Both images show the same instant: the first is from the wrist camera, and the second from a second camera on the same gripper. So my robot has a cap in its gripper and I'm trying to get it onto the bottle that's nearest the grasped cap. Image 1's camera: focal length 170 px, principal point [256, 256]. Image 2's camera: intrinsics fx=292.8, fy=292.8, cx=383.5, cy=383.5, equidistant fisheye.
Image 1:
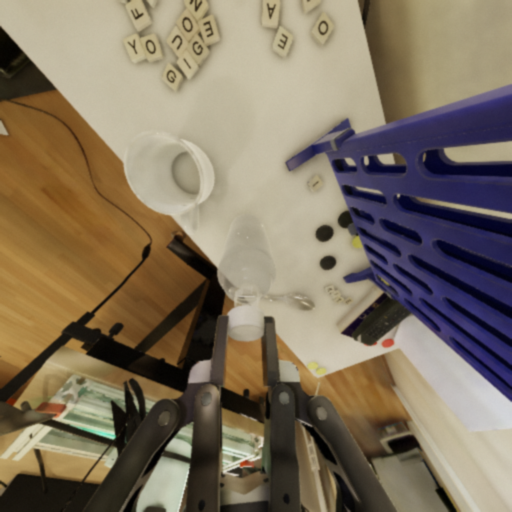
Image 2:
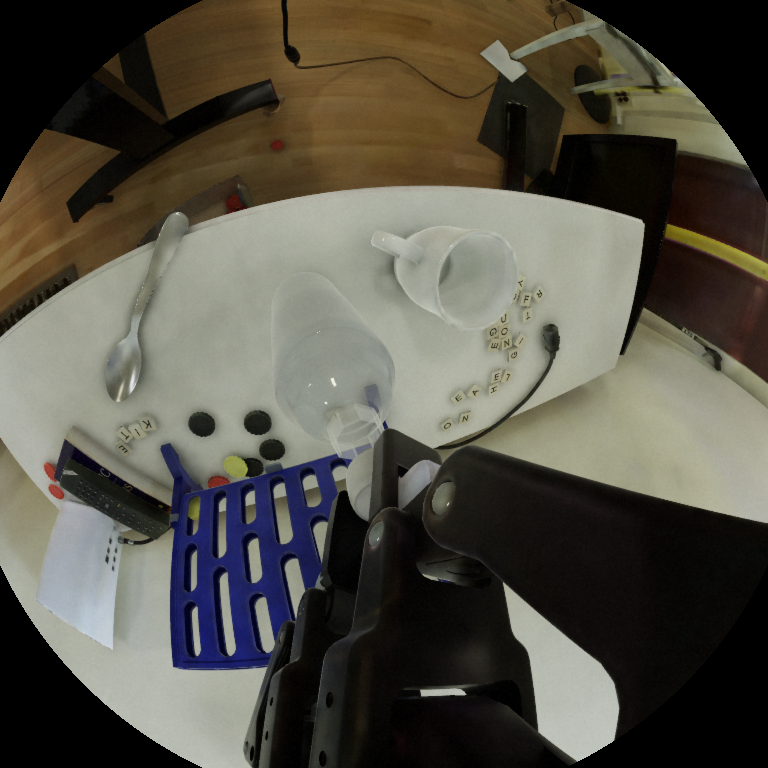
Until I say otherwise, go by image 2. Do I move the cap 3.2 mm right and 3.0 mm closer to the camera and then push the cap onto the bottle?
Not yet. That move goes the wrong way. Tilt the cap's rear end 9.4 degrees right and 8.9 degrees farther from the camera, pivoting on its leading end. Move the cap 3.2 mm left and 3.0 mm closer to the camera. Then slide it straight on.
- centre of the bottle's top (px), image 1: [246, 303]
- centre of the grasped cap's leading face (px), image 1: [246, 316]
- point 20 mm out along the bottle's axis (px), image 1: [246, 321]
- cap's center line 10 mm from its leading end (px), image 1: [246, 329]
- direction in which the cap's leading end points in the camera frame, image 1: [-0.03, -0.64, 0.76]
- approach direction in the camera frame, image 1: [-0.03, -0.46, 0.89]
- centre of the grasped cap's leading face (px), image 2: [385, 475]
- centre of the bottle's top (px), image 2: [359, 440]
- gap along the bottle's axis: 18.6 mm
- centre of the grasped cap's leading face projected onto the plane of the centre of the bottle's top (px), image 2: [369, 441]
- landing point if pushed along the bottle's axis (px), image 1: [246, 299]
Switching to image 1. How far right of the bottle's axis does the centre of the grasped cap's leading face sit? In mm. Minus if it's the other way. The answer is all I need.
-0.1
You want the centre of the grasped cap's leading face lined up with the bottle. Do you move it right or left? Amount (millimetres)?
right, 0.1 mm
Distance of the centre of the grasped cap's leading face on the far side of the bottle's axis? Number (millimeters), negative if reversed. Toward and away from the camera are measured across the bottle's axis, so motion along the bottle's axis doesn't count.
-4.4
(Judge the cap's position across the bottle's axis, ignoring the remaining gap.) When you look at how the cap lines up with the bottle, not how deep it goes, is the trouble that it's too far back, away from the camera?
No
